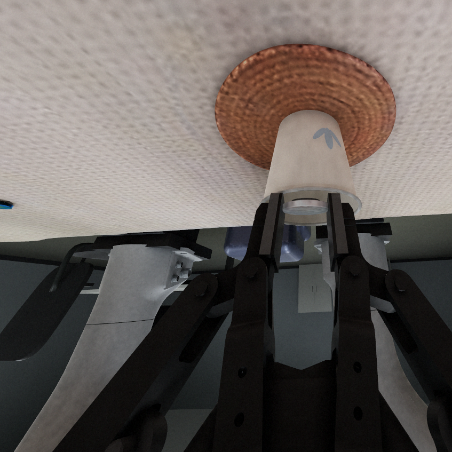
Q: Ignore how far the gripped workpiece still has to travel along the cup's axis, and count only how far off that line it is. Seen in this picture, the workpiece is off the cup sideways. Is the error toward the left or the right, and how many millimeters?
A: Toward the left, 3 mm
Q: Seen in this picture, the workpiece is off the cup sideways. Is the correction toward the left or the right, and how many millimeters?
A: Toward the right, 3 mm
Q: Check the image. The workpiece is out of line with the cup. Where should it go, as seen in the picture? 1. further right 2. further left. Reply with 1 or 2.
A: 1
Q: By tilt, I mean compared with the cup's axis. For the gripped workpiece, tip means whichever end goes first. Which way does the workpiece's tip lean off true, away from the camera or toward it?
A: Toward
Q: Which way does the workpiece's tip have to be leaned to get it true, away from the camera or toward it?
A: Away
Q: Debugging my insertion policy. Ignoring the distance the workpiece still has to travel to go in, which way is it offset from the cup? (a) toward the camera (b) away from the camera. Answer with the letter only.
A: a
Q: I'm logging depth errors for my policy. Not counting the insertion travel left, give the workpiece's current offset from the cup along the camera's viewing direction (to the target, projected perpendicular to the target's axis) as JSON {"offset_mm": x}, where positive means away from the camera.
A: {"offset_mm": -25}
